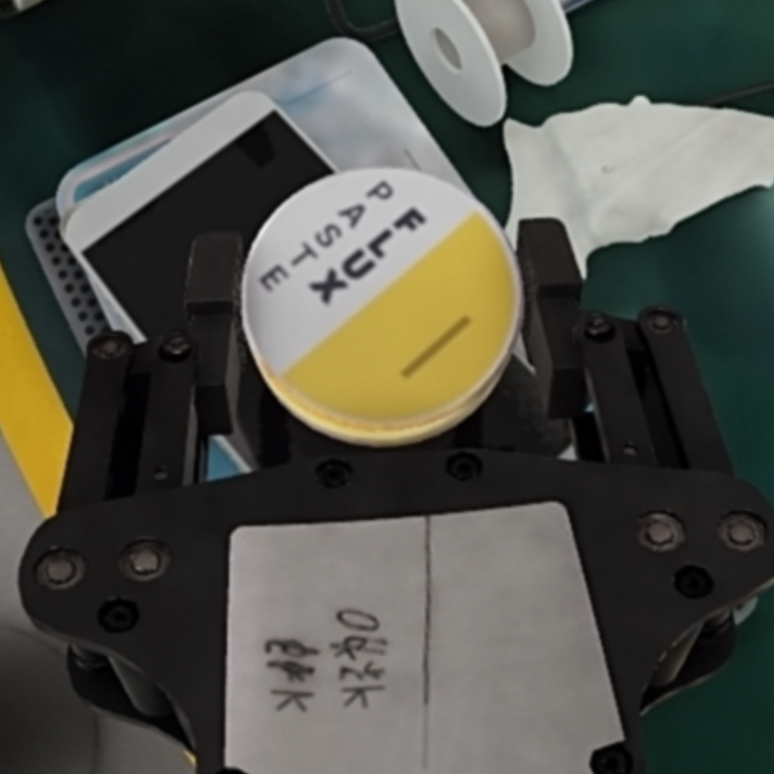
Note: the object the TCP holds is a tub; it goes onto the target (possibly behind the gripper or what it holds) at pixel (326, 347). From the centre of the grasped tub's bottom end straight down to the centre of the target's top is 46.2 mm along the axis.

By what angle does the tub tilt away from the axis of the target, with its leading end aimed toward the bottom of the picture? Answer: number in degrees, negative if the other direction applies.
+2

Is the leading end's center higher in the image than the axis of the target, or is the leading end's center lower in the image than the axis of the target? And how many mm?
lower, 5.9 mm

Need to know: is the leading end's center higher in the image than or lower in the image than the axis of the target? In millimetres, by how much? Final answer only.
lower, 5.9 mm

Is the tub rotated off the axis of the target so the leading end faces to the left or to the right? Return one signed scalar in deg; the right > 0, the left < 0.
+1

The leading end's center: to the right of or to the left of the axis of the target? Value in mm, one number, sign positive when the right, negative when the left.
+11.6

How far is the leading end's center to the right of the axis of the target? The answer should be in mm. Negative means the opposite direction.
+11.6
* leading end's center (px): [381, 319]
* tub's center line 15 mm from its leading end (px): [382, 293]
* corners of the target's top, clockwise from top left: [50, 225], [257, 75], [631, 458], [413, 662]
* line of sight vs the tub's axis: 18°
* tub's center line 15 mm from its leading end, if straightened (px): [384, 296]
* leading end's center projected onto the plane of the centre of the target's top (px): [375, 371]
